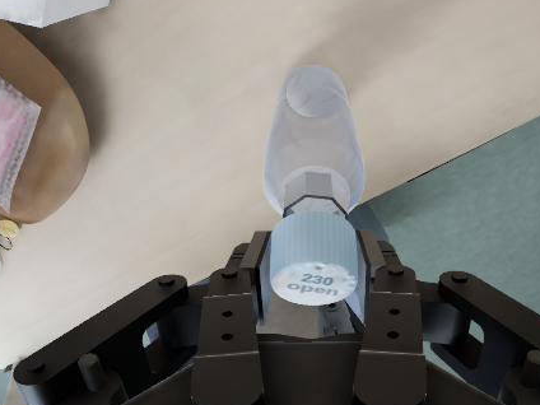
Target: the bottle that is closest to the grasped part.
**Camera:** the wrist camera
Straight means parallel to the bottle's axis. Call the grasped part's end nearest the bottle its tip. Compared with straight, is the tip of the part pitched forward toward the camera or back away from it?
The tip is pitched forward toward the camera.

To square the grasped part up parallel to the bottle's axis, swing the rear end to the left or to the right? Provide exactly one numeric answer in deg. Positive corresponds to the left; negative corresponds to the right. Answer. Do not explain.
-1

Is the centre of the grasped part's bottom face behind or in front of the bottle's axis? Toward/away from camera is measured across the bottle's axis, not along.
behind

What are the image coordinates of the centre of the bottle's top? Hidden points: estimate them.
[314, 222]

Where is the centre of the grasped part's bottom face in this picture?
[313, 237]

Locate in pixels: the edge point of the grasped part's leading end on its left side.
[271, 237]

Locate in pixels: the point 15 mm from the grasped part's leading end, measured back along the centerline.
[313, 269]

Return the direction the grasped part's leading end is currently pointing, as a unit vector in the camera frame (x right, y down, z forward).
[0.00, -0.75, 0.67]

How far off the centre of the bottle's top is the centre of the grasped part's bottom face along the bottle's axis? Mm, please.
7 mm
